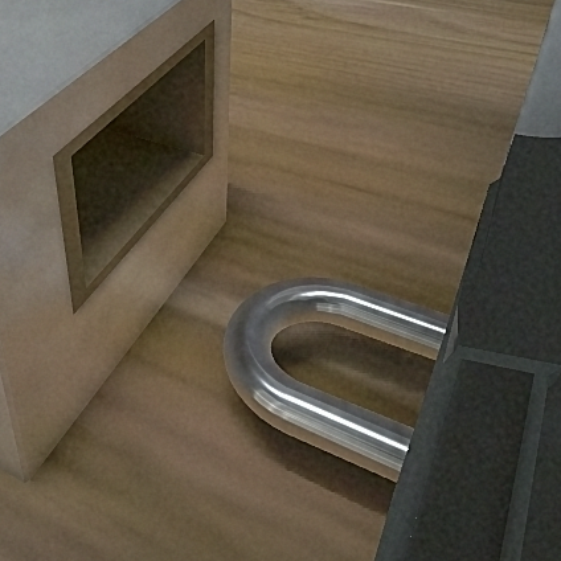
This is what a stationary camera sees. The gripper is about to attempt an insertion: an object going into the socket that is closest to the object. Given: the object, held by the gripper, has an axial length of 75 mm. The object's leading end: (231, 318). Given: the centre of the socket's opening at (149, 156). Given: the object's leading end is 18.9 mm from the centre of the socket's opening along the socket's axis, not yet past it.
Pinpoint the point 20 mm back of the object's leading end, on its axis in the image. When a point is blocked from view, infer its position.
(343, 360)

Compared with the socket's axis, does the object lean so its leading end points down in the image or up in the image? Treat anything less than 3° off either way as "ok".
ok

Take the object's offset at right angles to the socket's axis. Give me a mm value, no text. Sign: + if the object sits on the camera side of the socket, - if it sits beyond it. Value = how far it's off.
-14

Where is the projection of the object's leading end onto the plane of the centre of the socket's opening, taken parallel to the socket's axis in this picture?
(140, 283)

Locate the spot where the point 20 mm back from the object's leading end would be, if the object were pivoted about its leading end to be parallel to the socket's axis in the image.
(343, 361)
